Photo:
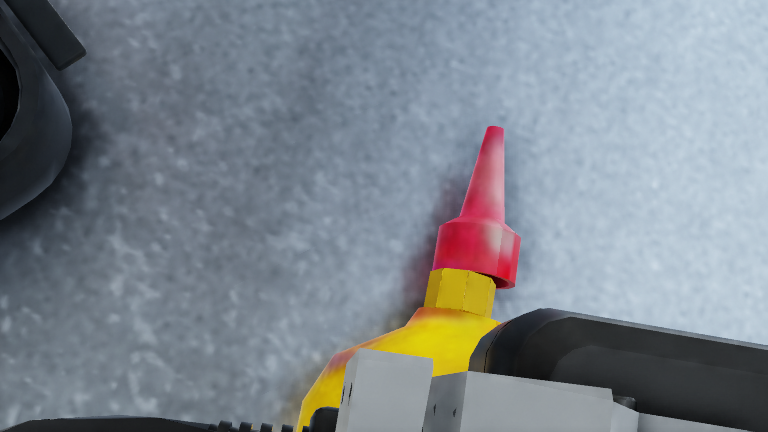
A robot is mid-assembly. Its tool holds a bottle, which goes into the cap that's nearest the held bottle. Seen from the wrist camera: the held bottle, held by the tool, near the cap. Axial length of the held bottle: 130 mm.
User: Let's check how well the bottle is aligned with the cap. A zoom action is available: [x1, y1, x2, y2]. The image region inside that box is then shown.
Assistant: [390, 220, 560, 390]
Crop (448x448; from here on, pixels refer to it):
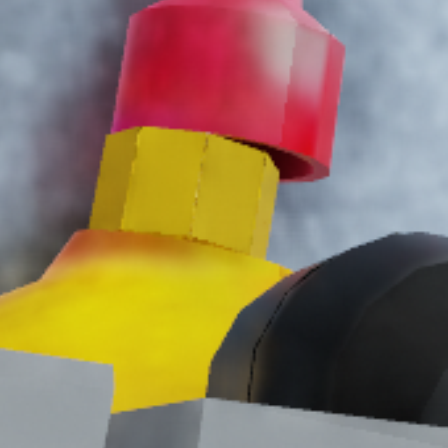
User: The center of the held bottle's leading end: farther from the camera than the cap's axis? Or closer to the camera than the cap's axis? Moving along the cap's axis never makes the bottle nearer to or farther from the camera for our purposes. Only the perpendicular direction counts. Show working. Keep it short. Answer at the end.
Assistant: Leading end at (192, 154), cap at (220, 154)
Gap along the axis ≈ 1.6 mm
Pushed straight in, it lands at (196, 136)
Its miss has a component of 13.7 px closer to the camera
Scale that way ≈ 2.29 px/mm
Offset = 13.7 / 2.29 = 6.0 mm
So: Closer
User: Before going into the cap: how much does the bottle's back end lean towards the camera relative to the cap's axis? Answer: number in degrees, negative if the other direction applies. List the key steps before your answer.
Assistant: Leading end at (192, 154)
20 mm back along its center line: (153, 380)
If it were straight, that would be at (153, 382)
The difference has a component of 1.5 px closer to the camera
At about 1.2 px/mm, that's 1.5 / 1.2 = 1.2 mm
Its back end leans asin(1.2 / 20) = 3° that way, so its leading end points farther from the camera
So: 3
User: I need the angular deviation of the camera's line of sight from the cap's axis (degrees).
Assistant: 79
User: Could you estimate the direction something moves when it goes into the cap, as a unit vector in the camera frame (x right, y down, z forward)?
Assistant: [0.19, -0.95, 0.25]
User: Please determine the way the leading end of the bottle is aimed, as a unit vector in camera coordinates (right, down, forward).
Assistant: [0.19, -0.93, 0.31]
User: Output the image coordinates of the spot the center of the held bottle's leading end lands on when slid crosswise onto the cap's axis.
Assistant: (217, 171)
